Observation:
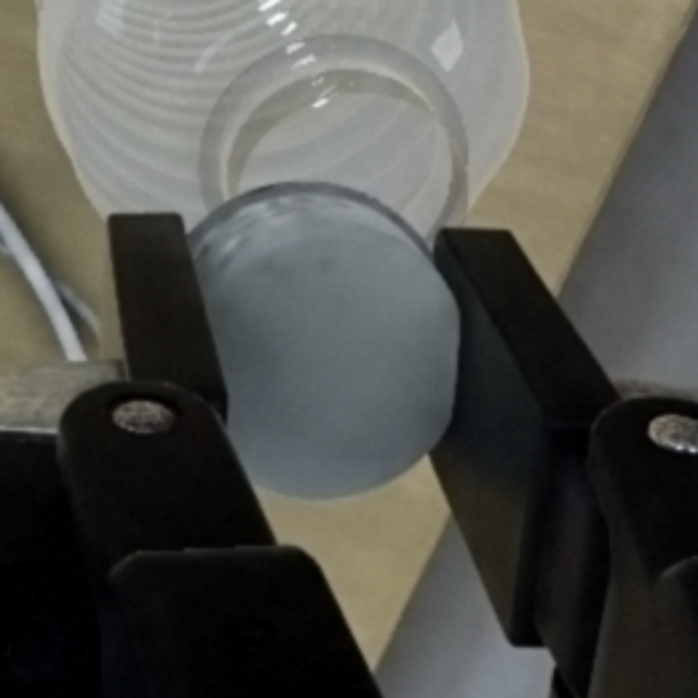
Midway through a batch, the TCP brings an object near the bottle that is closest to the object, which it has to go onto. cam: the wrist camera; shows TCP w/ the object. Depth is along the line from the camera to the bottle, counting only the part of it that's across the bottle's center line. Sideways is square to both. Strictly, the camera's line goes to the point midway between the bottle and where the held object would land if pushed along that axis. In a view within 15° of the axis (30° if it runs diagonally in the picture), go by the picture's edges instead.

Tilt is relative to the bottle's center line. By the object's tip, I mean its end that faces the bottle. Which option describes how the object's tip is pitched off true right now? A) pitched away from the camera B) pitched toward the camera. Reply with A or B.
A

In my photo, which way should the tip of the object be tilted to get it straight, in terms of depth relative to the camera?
Toward the camera
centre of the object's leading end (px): [299, 325]
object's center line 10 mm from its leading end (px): [319, 358]
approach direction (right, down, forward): [-0.02, -0.32, 0.95]
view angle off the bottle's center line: 25°
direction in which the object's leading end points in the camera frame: [-0.02, -0.15, 0.99]

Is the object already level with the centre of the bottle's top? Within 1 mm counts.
no
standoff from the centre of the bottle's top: 28.7 mm
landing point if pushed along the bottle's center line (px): [256, 207]
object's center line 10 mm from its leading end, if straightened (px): [318, 376]
